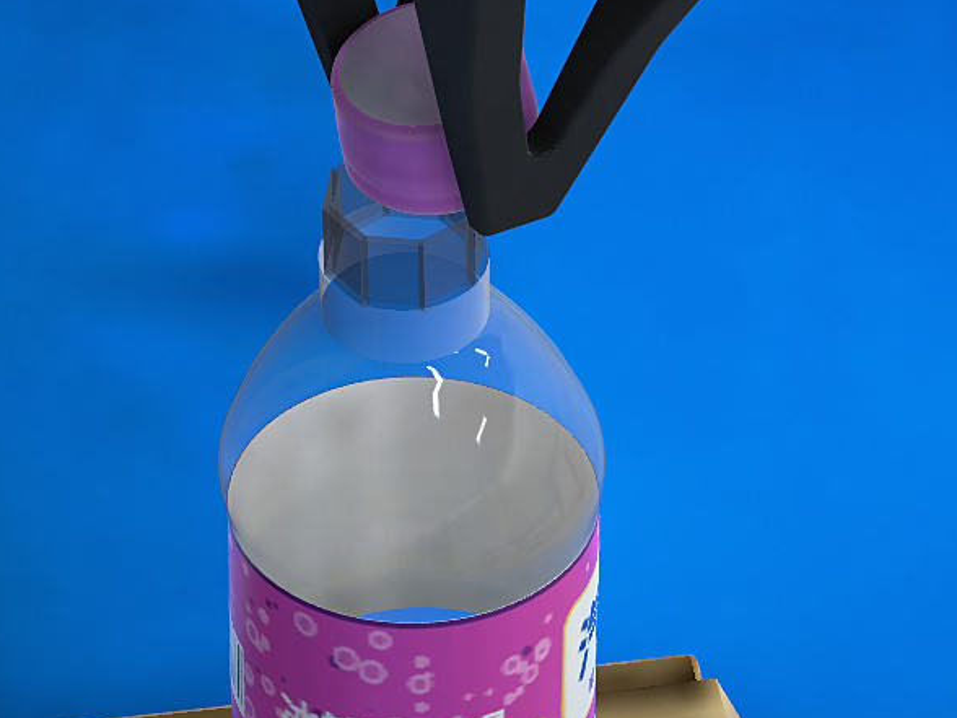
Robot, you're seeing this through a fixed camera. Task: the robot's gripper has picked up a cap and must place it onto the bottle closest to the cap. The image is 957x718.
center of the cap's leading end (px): (442, 143)
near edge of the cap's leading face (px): (445, 215)
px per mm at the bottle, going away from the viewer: 4.2
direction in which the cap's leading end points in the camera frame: [0.11, 0.67, 0.73]
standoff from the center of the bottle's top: 6.2 mm
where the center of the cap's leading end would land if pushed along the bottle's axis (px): (443, 175)
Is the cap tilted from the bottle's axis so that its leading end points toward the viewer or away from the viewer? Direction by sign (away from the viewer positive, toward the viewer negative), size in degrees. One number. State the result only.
6
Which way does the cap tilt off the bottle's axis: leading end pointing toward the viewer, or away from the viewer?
away
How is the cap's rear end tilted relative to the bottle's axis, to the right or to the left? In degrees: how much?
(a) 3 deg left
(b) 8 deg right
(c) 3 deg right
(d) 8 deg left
d
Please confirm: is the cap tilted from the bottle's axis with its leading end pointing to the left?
no
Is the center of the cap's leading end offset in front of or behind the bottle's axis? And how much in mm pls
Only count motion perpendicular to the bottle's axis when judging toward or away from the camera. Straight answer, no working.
4.4 mm behind
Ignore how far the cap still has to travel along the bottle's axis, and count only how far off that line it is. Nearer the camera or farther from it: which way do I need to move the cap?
Nearer the camera.
